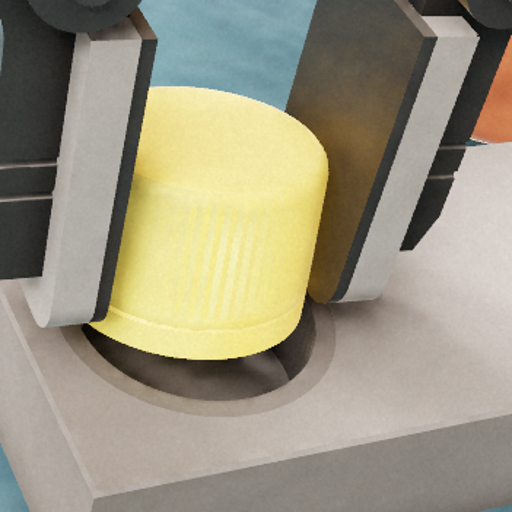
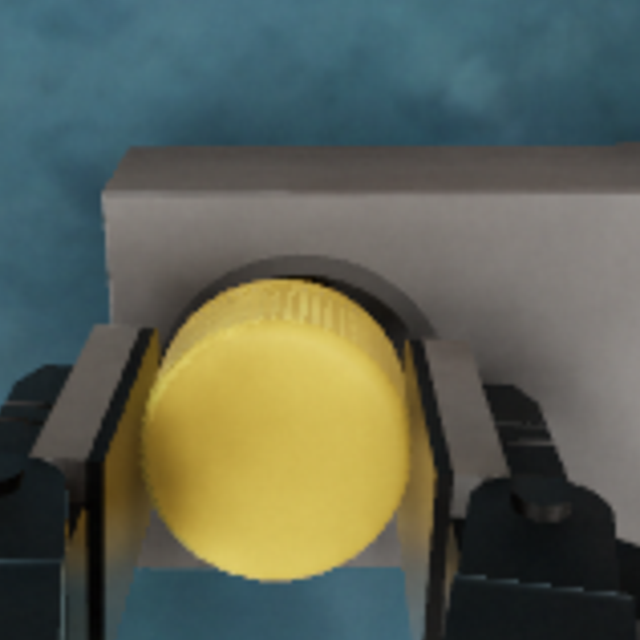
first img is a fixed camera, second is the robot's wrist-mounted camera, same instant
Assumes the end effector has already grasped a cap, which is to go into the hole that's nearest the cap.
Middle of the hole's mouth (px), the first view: (196, 311)
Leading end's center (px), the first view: (182, 290)
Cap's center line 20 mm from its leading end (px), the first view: (206, 138)
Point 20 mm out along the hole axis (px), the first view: (229, 181)
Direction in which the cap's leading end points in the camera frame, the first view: [-0.14, 0.80, 0.59]
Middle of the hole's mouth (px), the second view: (303, 392)
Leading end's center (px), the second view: (281, 401)
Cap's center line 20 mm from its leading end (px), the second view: (275, 454)
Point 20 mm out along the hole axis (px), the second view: (295, 473)
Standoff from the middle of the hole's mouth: 3.5 mm
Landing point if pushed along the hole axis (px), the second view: (283, 388)
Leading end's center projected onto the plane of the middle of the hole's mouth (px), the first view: (176, 311)

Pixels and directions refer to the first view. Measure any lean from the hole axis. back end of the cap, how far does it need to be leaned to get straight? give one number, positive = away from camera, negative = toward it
-9.3°

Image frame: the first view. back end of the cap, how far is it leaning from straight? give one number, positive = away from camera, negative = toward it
+9.3°

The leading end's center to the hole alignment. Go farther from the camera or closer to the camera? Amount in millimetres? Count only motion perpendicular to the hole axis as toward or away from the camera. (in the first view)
Farther, 0.8 mm

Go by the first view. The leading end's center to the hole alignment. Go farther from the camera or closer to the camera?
Farther

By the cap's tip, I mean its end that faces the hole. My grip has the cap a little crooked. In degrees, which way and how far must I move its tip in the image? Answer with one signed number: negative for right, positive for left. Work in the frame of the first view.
3.9°

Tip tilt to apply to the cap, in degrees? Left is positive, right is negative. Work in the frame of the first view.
+3.9°
